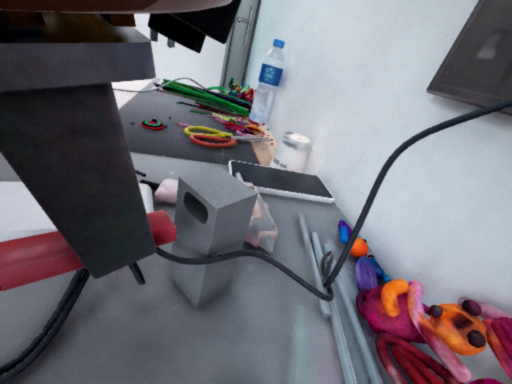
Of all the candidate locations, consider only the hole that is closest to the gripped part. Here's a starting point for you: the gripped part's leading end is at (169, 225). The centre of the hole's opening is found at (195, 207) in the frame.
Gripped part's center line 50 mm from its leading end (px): (53, 253)

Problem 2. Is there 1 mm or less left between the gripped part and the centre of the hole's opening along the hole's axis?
No
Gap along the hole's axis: 0.017 m
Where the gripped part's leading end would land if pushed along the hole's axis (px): (195, 215)
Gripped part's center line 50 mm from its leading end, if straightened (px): (57, 266)

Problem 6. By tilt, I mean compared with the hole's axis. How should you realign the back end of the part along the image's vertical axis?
Tilt it down

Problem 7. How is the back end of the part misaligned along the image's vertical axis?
Tilted up

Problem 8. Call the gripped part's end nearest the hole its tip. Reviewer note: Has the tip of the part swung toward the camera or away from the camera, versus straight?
The tip has swung 6° toward the camera.

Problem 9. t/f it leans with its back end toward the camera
false

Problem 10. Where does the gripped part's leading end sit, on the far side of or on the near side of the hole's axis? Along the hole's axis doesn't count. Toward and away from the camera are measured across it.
Far side
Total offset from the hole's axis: 0.005 m
